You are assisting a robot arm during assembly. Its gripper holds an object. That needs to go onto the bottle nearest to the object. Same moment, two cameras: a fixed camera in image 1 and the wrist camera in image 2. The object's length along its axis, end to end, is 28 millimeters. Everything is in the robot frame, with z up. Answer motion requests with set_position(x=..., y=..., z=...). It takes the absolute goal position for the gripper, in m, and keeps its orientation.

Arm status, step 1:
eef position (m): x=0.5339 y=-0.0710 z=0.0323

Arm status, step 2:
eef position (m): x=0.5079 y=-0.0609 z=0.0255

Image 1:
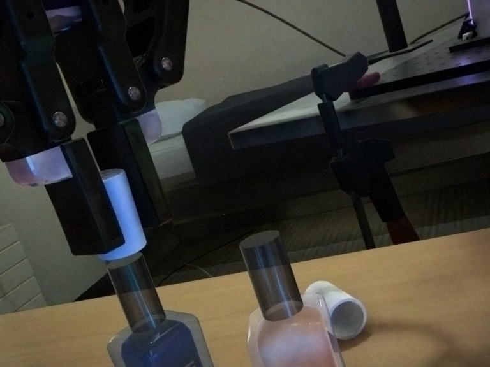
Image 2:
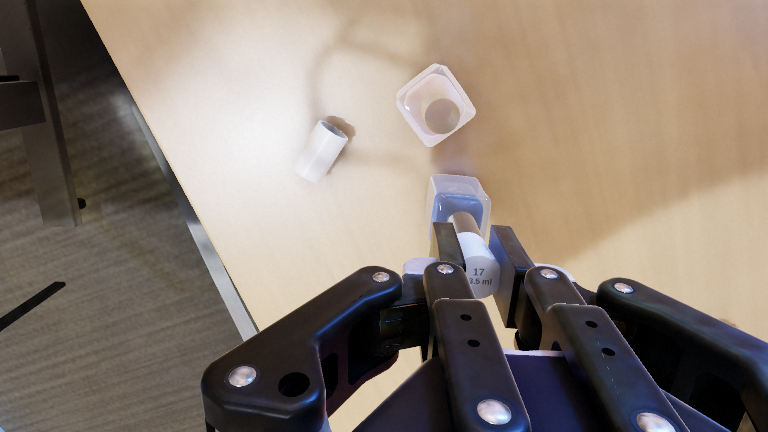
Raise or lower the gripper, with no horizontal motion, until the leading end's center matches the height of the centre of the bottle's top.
set_position(x=0.5079, y=-0.0609, z=0.0221)
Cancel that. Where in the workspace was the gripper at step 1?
x=0.5339 y=-0.0710 z=0.0323
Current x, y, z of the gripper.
x=0.5079 y=-0.0609 z=0.0255
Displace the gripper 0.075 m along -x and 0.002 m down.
set_position(x=0.4329, y=-0.0609, z=0.0235)
